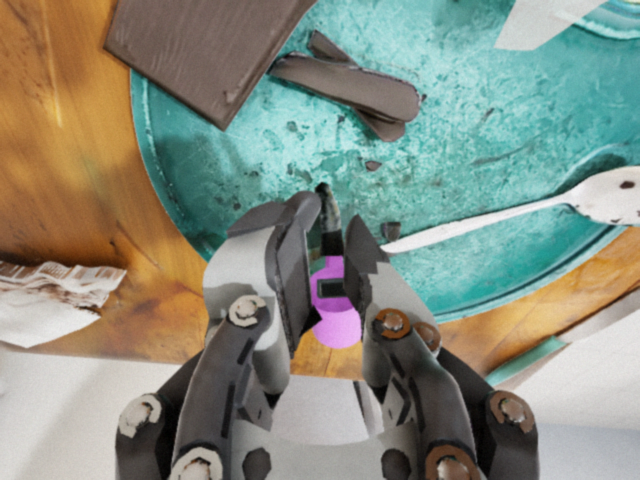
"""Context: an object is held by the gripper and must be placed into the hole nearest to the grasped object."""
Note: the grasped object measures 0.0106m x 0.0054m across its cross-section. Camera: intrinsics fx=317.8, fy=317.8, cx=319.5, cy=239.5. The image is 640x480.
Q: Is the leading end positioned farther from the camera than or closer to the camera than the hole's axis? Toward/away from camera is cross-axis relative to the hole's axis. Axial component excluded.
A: Closer
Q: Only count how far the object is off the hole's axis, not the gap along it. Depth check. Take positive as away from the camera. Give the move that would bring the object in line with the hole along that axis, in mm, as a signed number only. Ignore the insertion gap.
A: +3.5
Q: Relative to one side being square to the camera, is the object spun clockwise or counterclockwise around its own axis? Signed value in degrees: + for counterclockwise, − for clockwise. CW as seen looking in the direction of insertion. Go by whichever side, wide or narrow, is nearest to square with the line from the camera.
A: -4
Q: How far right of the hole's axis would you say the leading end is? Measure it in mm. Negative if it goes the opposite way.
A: -0.4
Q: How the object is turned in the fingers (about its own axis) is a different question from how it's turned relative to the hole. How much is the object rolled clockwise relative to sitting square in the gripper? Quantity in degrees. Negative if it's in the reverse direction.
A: -1
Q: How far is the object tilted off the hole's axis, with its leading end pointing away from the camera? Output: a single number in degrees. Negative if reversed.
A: +12
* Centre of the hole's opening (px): (335, 287)
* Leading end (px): (332, 252)
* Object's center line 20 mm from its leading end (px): (328, 222)
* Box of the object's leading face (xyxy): [319, 246, 344, 258]
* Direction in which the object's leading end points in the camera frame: [0.10, 0.59, 0.80]
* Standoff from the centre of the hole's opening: 27.4 mm
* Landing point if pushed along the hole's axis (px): (335, 293)
